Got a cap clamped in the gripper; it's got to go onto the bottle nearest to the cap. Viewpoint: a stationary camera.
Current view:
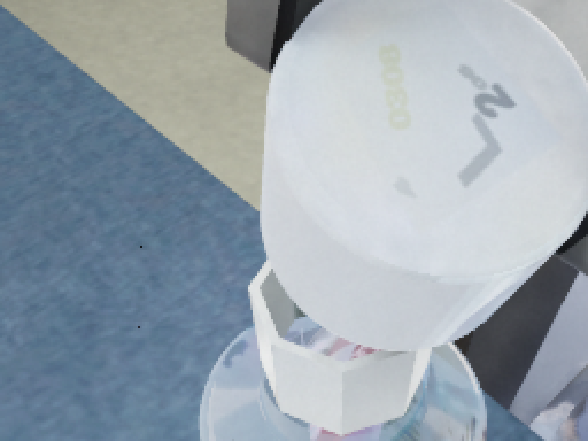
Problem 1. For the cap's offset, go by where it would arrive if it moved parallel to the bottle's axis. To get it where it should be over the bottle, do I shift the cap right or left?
left
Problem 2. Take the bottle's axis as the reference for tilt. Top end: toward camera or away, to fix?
away
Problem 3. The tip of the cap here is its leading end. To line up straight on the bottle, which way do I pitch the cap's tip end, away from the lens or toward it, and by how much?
Toward the lens, 16°
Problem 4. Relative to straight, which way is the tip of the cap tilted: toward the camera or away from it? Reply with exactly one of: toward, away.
away
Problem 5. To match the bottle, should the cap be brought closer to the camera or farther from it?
Closer
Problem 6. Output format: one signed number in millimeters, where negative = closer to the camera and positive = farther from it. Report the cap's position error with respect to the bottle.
1
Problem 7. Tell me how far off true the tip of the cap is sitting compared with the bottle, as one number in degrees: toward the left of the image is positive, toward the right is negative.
9°
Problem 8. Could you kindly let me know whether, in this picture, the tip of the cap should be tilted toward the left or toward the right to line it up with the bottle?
The tip should be tilted toward the right.
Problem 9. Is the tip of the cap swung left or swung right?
It's swung left.
